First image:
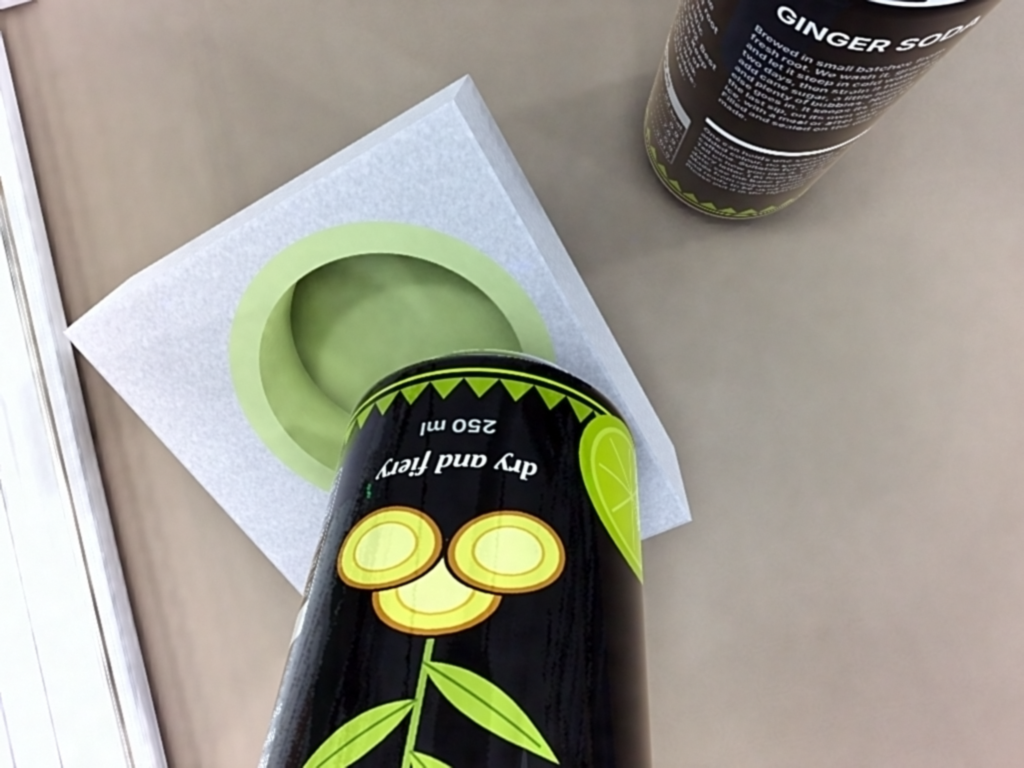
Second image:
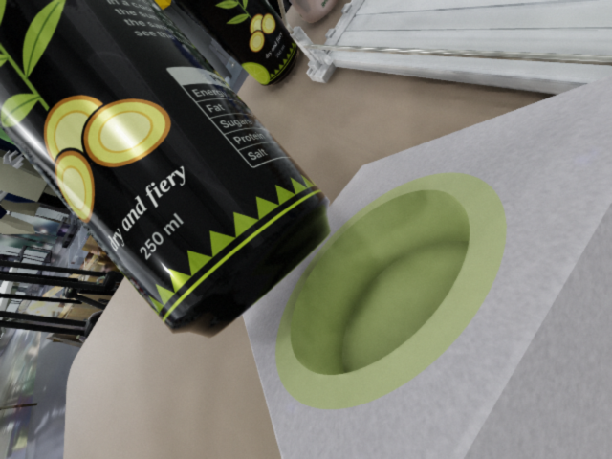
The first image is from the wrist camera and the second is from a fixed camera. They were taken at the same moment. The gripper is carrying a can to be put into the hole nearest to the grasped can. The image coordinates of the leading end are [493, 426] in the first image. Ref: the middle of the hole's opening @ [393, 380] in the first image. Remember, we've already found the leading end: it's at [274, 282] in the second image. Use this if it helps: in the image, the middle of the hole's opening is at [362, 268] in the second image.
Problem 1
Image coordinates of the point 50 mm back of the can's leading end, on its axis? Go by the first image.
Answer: [469, 661]
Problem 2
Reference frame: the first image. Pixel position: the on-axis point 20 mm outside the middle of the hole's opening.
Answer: [375, 429]
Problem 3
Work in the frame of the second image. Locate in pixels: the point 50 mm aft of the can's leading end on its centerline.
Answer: [169, 159]
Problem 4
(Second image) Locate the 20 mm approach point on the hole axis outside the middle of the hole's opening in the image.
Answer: [311, 221]
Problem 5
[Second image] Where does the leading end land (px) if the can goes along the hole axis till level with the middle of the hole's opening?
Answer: [305, 307]
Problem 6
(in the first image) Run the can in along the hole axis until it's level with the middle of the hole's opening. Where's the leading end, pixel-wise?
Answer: [497, 393]
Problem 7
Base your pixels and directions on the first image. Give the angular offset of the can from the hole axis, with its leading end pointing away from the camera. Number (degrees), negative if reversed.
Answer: -18
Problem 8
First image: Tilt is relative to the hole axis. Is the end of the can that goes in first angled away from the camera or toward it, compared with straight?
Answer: toward
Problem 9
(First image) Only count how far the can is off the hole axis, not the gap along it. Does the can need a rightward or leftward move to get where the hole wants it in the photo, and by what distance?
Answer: Leftward, 23.0 mm
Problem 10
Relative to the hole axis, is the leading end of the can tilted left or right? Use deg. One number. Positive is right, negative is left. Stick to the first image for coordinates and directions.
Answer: -3
